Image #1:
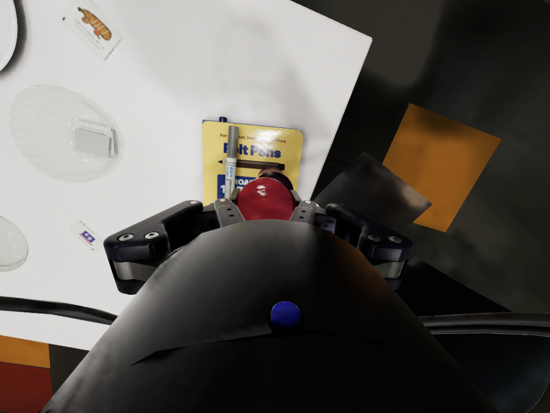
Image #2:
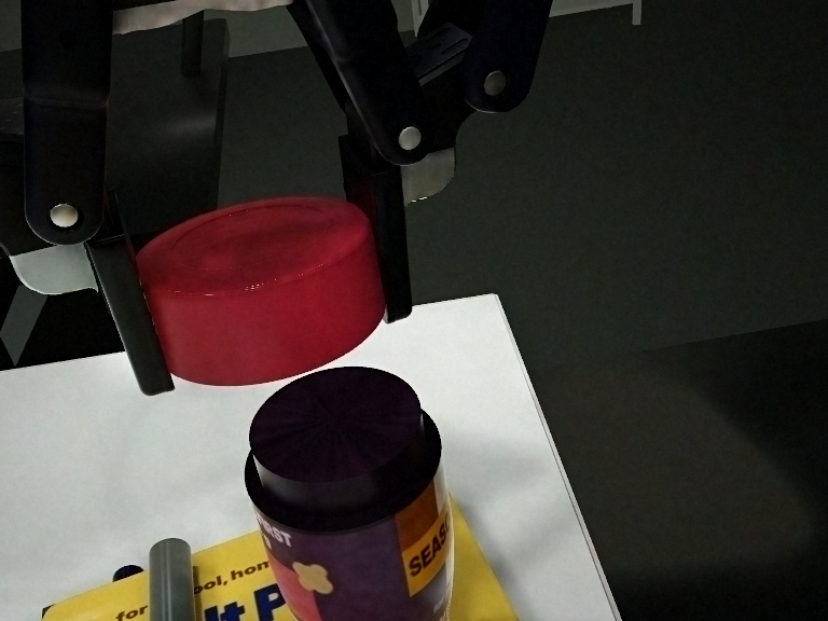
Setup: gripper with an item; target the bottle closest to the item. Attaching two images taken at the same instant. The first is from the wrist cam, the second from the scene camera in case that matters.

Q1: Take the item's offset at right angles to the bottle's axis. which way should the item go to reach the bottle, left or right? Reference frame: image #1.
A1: right

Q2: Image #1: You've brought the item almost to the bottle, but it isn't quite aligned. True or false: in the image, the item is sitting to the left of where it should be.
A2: True

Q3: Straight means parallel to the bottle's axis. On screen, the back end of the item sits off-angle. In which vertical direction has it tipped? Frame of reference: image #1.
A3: Up

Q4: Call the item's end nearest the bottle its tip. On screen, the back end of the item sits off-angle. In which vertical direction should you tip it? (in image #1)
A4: Down
